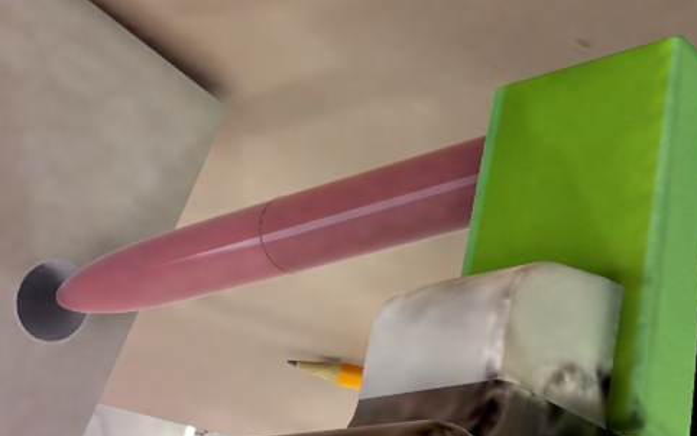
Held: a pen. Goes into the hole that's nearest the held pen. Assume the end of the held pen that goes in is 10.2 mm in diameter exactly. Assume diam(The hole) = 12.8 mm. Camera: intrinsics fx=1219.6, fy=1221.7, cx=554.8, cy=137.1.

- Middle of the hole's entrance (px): (53, 301)
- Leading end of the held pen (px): (65, 297)
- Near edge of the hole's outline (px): (16, 302)
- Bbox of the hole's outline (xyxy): [16, 261, 88, 341]
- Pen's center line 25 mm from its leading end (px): (157, 271)
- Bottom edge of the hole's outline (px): (52, 341)
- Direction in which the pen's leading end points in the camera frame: [-0.78, 0.23, 0.59]
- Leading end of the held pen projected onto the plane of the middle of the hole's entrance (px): (44, 297)
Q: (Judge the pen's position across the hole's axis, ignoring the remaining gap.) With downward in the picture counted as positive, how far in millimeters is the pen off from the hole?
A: -0.6 mm
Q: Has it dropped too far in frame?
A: No
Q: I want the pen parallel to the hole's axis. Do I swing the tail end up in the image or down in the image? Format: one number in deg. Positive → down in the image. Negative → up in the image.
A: 8
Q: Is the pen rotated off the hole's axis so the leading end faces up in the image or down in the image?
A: Down
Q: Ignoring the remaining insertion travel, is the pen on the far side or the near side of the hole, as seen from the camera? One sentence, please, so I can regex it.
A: It is on the near side.
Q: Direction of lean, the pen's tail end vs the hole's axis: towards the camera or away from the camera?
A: Towards
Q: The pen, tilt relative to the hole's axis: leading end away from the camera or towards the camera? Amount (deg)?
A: 3 degrees away
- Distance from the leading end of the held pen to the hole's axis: 1.8 mm
